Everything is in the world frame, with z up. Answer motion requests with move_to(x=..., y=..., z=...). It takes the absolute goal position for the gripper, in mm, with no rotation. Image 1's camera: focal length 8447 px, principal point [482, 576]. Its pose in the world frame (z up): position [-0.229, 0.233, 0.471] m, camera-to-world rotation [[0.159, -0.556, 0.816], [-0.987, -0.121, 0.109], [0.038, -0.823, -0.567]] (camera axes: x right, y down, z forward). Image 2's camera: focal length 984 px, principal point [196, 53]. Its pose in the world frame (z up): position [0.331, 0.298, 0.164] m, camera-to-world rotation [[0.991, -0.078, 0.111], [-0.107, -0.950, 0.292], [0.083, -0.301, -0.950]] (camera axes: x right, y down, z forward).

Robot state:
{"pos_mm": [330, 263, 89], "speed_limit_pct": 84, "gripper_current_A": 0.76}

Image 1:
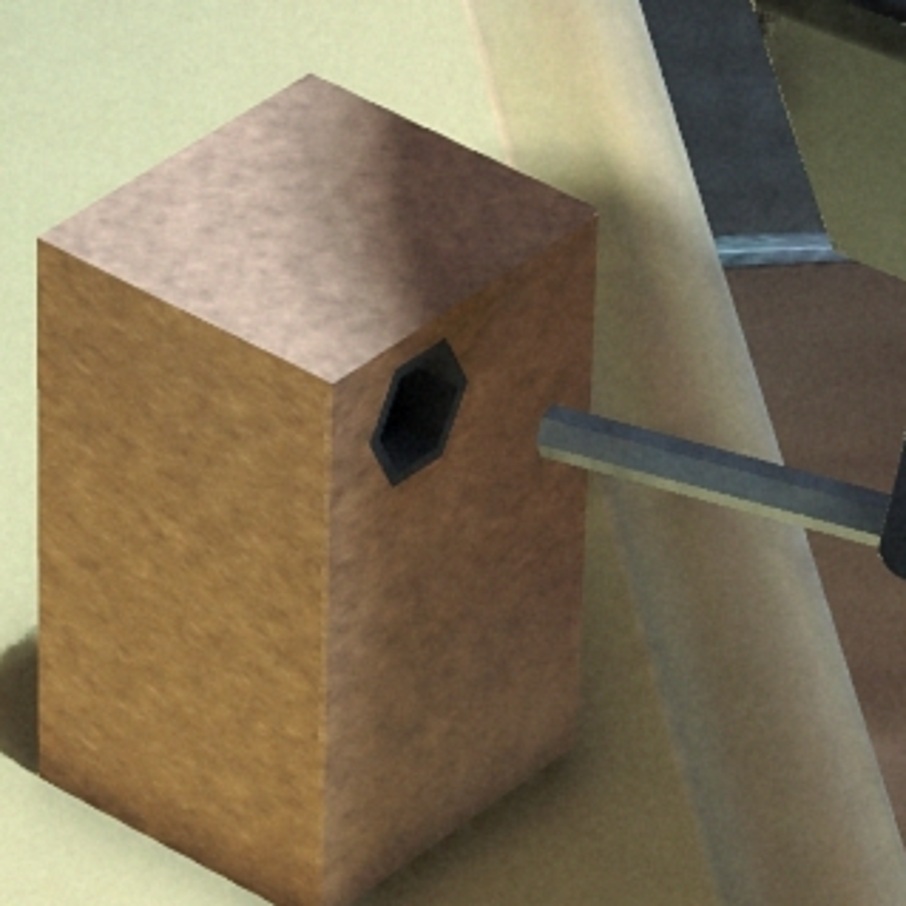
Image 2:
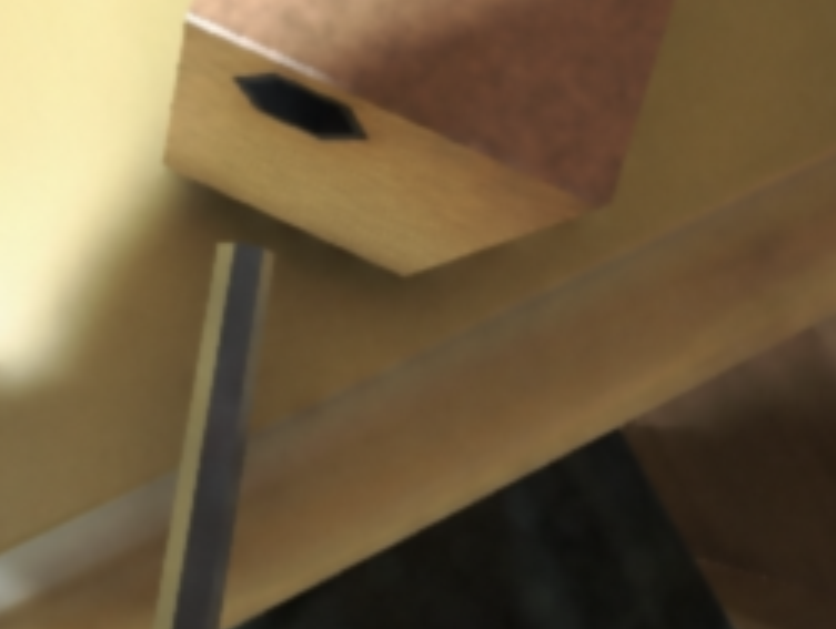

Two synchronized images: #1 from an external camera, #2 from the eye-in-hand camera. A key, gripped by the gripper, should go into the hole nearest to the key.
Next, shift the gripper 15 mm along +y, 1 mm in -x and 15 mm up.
move_to(x=329, y=278, z=104)
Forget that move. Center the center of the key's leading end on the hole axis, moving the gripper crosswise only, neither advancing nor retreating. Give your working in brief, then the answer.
Now at [330, 263, 89]
Move by [0, 0, -4]
x: 330 + 0 = 330
y: 263 + 0 = 263
z: 89 - 4 = 85
Final answer: move_to(x=330, y=263, z=85)
